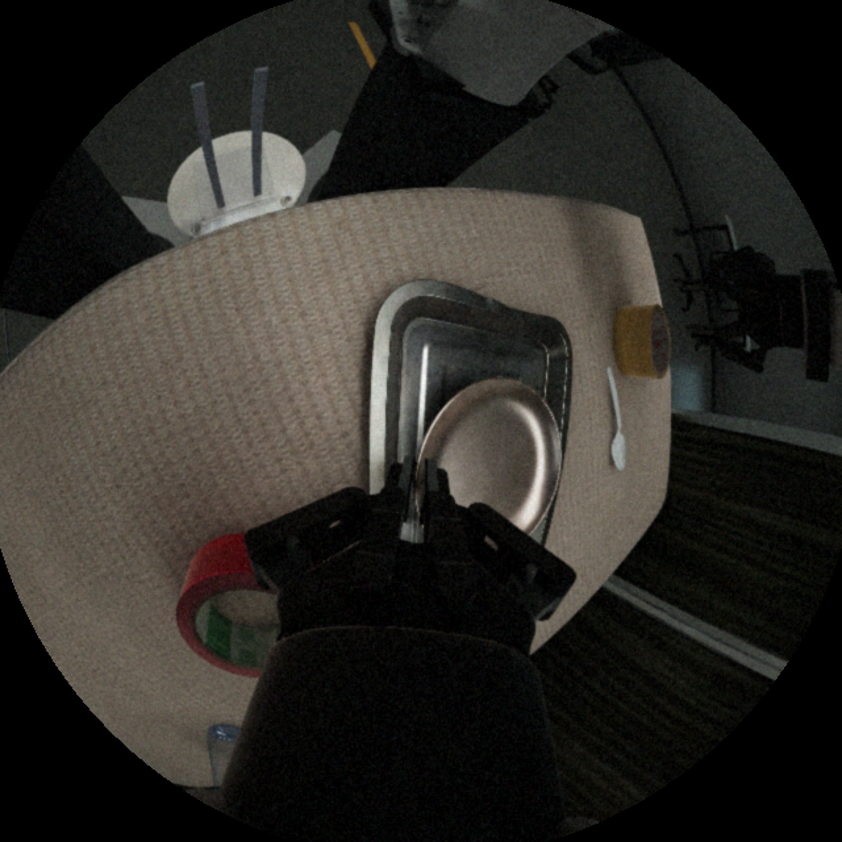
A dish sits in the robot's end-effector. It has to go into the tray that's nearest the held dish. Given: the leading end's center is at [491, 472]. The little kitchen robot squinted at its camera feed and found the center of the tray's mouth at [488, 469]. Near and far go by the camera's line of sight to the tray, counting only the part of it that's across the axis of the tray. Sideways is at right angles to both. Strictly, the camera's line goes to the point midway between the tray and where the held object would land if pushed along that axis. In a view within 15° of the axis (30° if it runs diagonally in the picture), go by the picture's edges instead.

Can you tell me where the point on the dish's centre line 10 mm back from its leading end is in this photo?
[499, 474]
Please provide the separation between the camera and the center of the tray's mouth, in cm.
23.4 cm
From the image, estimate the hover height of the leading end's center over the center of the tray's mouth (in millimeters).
5 mm
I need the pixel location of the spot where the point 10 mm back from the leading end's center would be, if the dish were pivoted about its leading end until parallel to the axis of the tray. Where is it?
[499, 475]
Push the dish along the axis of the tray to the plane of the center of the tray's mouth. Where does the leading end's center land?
[486, 470]
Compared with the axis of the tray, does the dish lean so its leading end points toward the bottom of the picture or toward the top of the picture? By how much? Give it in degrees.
down, 4°
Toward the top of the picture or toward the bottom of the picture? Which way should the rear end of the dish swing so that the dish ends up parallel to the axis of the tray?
down
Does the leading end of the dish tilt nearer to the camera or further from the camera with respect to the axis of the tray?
further
